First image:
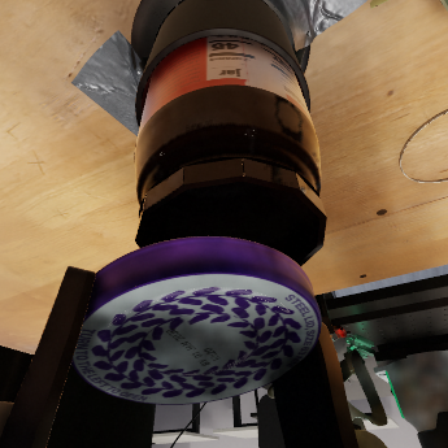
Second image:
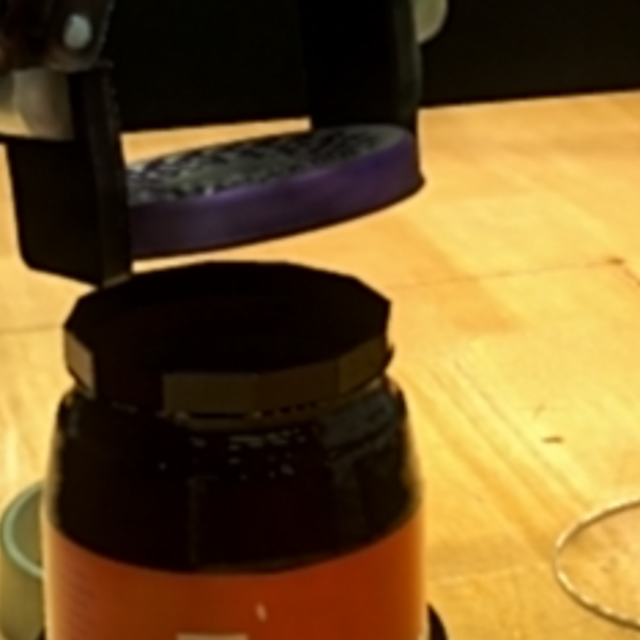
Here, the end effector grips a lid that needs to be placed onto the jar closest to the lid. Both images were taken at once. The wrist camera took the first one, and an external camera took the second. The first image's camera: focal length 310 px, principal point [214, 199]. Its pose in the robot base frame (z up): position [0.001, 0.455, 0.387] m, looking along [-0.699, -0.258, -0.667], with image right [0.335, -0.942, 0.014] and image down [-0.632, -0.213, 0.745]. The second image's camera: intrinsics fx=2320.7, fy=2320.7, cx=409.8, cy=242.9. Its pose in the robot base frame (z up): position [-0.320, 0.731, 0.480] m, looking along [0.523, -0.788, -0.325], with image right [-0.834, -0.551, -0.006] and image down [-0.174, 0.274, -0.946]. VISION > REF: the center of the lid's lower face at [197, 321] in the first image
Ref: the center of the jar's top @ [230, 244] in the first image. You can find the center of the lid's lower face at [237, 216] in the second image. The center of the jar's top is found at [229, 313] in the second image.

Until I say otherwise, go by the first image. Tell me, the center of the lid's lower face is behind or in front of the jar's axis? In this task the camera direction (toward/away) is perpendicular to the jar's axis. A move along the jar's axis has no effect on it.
behind

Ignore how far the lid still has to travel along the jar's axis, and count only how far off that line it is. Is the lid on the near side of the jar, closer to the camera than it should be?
No

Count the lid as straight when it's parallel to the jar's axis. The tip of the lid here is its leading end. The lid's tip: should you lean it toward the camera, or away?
toward

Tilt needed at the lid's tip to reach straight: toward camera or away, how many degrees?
Toward, 11°

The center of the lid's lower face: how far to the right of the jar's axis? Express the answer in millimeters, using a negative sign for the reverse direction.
-10.4

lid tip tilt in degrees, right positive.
-6

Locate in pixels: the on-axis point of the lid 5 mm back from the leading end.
[198, 337]

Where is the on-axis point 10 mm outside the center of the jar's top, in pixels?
[232, 272]

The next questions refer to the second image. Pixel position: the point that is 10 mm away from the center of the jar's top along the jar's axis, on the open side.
[227, 260]

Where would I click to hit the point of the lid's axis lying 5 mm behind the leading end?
[232, 188]

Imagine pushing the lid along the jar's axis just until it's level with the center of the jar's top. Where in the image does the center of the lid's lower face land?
[241, 335]

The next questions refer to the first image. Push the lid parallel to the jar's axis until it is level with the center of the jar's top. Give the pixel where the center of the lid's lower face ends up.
[199, 253]
